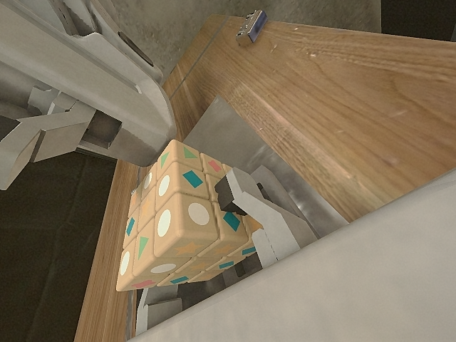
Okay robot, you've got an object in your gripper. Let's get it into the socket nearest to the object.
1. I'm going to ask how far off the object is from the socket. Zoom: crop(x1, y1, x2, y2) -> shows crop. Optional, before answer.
crop(70, 62, 350, 342)
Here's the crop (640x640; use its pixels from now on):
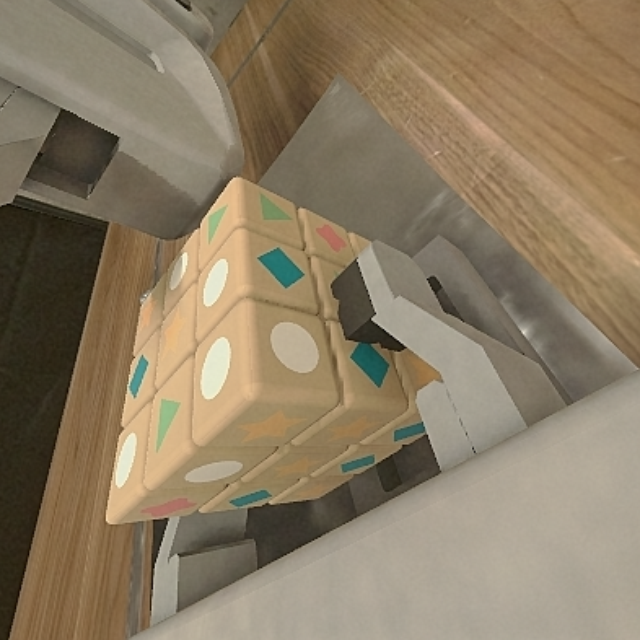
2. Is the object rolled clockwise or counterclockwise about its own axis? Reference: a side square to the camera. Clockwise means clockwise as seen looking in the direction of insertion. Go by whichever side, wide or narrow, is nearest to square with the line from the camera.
Counterclockwise
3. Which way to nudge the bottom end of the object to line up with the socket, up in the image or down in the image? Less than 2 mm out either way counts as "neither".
neither
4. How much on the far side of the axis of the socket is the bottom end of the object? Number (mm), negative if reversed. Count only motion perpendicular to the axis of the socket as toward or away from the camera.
-3
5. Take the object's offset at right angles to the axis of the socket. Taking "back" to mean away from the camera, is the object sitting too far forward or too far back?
too far forward
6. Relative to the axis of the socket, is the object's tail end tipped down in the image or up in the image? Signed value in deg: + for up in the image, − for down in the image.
-1
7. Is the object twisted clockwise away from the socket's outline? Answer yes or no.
Yes
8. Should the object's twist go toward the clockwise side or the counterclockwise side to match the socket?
counterclockwise
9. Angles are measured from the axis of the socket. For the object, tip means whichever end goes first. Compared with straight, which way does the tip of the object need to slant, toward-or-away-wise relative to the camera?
Away from the camera
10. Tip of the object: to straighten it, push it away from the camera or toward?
Away
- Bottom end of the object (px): (356, 366)
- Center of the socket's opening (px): (410, 376)
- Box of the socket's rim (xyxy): [339, 273, 520, 494]
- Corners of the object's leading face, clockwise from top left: (292, 338), (388, 248), (463, 413), (319, 499)
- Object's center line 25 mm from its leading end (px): (291, 354)
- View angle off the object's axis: 47°
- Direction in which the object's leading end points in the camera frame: [0.71, 0.33, 0.63]
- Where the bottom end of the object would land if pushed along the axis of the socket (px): (416, 379)
